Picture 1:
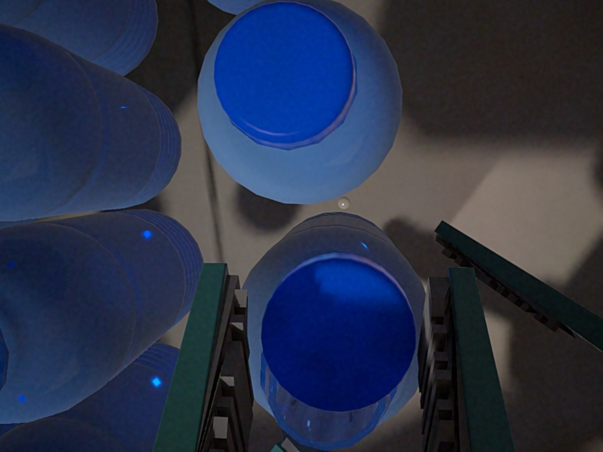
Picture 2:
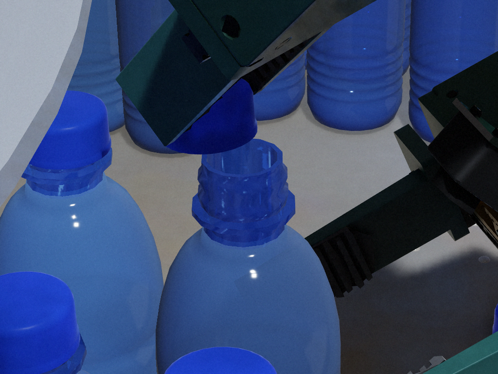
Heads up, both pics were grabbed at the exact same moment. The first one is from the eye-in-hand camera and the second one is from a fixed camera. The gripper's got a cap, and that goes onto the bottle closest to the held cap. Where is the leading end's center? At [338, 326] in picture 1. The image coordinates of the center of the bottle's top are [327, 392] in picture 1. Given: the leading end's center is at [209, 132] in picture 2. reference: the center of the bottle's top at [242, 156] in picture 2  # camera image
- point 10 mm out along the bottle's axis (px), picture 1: [326, 407]
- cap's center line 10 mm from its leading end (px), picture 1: [338, 333]
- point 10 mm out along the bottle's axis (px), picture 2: [241, 126]
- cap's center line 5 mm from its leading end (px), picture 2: [207, 117]
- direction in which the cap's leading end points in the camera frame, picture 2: [0.08, 0.88, 0.46]
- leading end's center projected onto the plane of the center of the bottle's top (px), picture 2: [209, 141]
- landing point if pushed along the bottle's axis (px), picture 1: [338, 323]

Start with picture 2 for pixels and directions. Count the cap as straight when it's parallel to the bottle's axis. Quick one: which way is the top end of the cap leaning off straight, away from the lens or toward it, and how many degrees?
Away from the lens, 2°

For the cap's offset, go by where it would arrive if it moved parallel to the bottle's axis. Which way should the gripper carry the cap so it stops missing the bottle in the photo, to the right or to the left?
It should carry it to the right.

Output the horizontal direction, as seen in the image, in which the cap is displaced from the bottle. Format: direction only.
left

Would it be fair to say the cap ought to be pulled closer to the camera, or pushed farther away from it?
pulled

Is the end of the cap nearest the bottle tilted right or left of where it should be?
right
